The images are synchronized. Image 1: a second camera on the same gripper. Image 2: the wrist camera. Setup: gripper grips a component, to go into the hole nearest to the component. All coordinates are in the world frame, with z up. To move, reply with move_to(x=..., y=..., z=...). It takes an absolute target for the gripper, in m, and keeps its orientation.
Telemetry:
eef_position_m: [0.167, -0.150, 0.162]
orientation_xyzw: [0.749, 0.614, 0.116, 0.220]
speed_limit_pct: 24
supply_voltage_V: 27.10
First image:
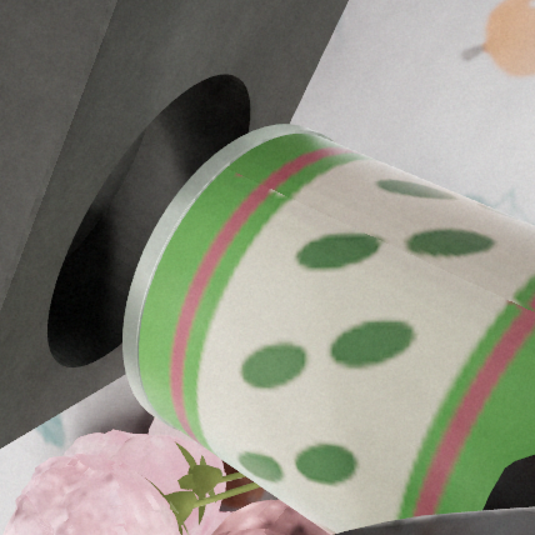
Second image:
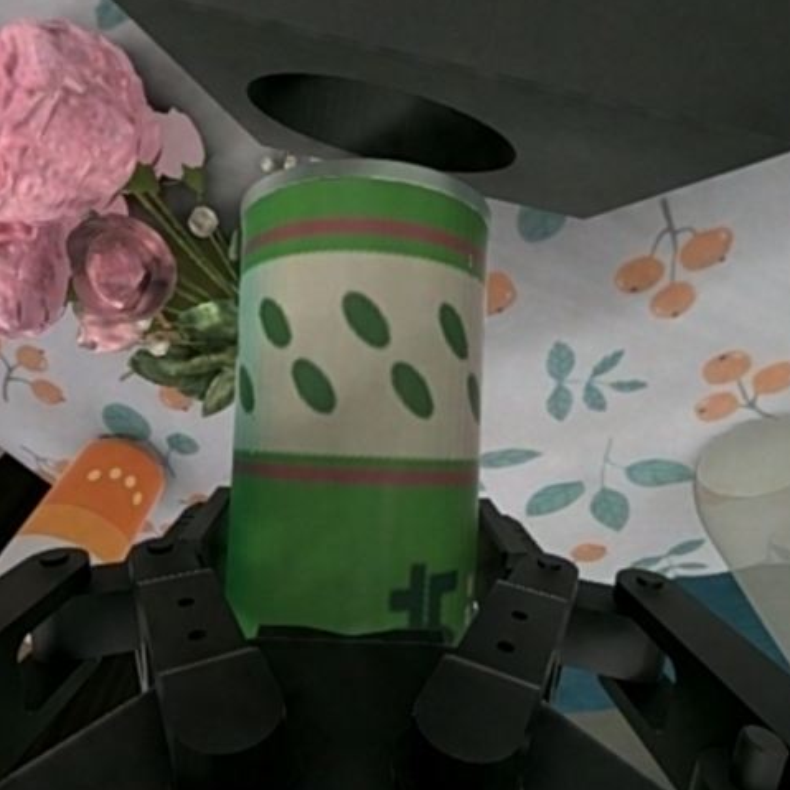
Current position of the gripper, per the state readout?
[0.167, -0.150, 0.162]
